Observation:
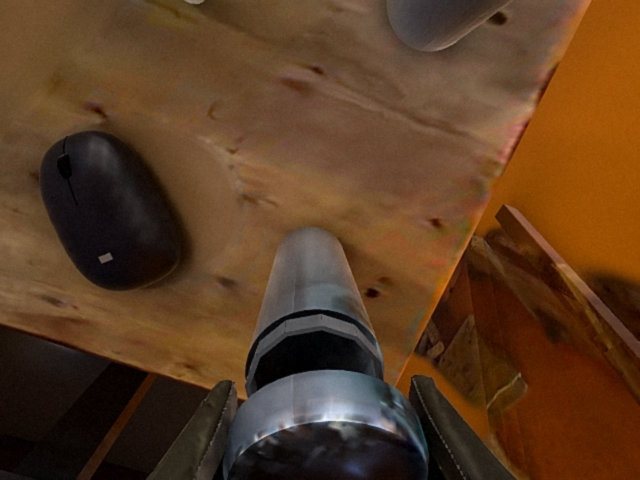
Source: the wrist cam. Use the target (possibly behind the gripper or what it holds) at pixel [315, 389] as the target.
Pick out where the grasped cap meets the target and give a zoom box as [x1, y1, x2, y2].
[160, 210, 430, 480]
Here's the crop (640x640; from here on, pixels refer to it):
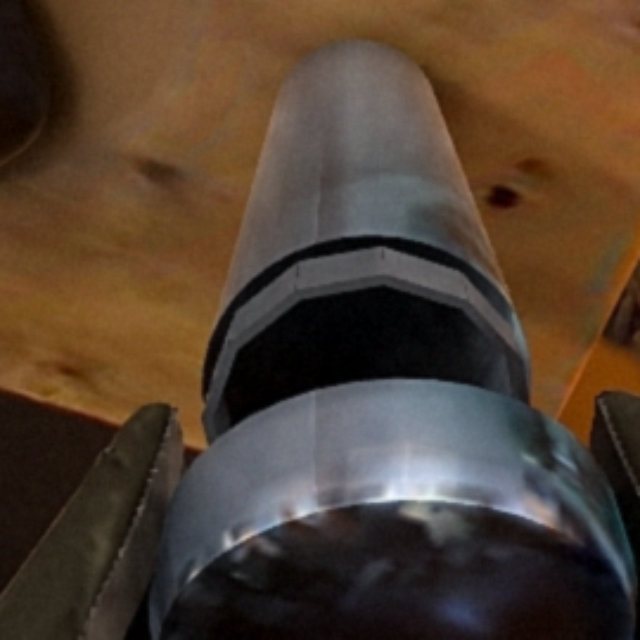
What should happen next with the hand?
Swing the grasped cap's rear end 13° towards the camera, pivoting on its leading end. Move the grasped cap 1.6 mm left and 3.6 mm away from the camera. Then slide it straight on.
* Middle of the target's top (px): [369, 426]
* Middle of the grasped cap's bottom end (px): [390, 545]
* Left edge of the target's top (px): [203, 437]
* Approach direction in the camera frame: [-0.04, -0.24, 0.97]
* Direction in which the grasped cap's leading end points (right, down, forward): [-0.04, -0.45, 0.89]
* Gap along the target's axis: 23.8 mm
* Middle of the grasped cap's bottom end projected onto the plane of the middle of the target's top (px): [381, 401]
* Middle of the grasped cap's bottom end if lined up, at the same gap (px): [376, 576]
